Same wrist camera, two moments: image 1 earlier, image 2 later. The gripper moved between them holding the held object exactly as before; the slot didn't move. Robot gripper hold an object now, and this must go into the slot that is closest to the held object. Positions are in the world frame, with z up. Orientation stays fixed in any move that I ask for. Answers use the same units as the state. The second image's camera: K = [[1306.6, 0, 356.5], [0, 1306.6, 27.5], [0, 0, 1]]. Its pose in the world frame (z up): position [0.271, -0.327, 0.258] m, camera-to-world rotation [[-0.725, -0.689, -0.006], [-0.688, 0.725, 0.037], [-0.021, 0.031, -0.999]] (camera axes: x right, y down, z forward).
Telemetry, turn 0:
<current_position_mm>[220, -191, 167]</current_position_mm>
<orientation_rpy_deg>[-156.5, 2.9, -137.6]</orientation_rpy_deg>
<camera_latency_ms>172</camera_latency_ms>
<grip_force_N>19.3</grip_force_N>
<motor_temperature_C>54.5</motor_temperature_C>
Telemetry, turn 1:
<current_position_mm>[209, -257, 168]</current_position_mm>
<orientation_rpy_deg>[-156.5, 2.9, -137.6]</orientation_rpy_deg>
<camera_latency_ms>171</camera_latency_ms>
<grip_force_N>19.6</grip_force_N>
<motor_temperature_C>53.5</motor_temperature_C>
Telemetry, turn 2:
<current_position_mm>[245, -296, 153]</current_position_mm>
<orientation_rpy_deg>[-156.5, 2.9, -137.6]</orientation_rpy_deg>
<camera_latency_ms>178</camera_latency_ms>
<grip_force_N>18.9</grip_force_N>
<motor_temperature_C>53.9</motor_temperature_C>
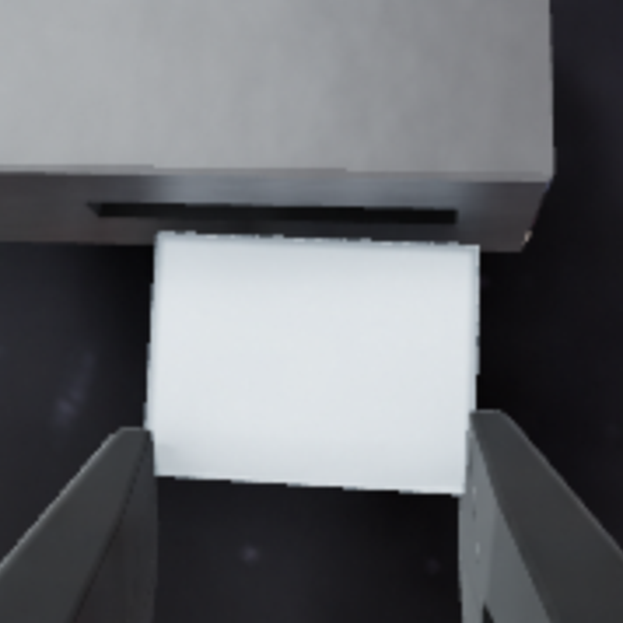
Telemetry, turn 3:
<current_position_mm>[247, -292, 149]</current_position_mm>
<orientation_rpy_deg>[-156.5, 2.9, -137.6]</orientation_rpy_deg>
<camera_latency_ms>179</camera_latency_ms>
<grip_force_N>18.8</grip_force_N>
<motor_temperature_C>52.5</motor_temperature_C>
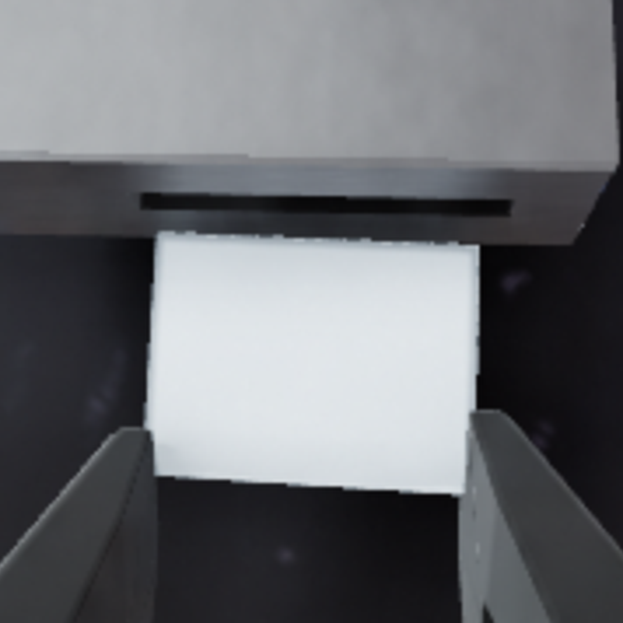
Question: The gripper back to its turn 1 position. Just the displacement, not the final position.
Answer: [-38, 35, 19]
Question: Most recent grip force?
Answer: 18.8 N
